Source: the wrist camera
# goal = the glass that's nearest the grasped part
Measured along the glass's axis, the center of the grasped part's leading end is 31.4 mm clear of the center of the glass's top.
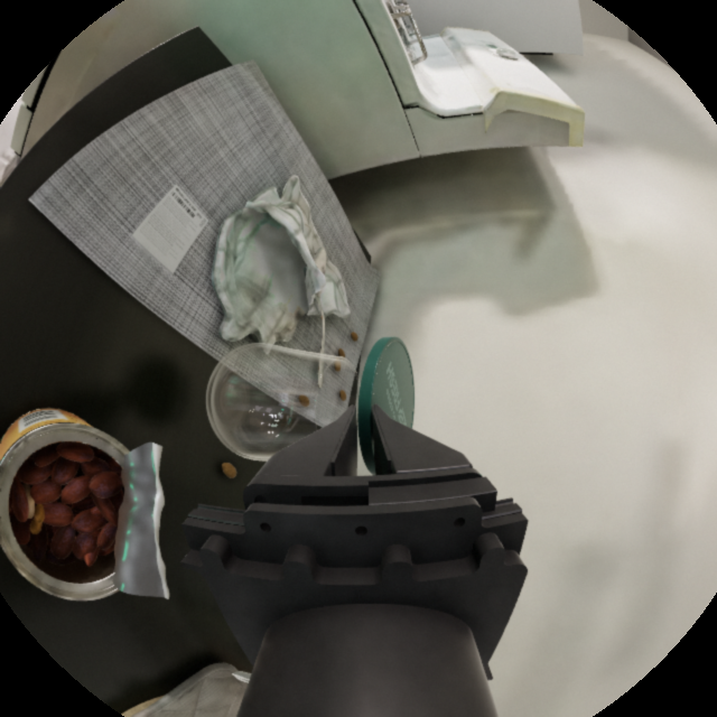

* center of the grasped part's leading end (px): (387,407)
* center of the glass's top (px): (342,409)
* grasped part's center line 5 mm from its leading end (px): (394,407)
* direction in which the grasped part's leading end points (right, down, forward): [-0.91, 0.01, 0.42]
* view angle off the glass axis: 63°
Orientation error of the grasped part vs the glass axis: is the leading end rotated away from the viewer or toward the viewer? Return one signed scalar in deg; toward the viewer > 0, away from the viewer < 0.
-1
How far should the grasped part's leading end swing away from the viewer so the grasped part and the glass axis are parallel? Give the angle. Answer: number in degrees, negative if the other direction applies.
-1
